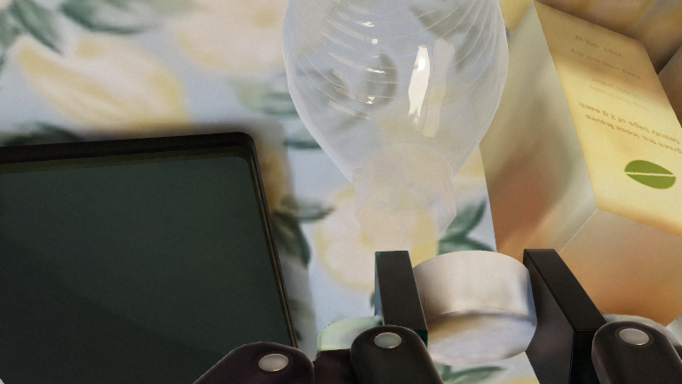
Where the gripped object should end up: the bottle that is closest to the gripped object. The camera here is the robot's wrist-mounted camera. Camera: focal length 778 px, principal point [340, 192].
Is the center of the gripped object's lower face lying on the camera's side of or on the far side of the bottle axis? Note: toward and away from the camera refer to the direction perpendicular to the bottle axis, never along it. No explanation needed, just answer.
Far side
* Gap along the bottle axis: 0.015 m
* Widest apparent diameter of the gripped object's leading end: 131 px
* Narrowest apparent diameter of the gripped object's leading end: 62 px
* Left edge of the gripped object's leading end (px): [399, 286]
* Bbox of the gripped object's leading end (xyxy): [399, 247, 530, 311]
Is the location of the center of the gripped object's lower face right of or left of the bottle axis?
Right
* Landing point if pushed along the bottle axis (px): [458, 230]
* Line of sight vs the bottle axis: 46°
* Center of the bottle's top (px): [404, 215]
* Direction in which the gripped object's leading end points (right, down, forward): [-0.01, -0.81, 0.58]
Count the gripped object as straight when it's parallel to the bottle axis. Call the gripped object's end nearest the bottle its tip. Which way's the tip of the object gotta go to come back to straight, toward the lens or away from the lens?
Away
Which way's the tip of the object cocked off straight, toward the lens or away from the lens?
Toward
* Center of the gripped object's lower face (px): [464, 281]
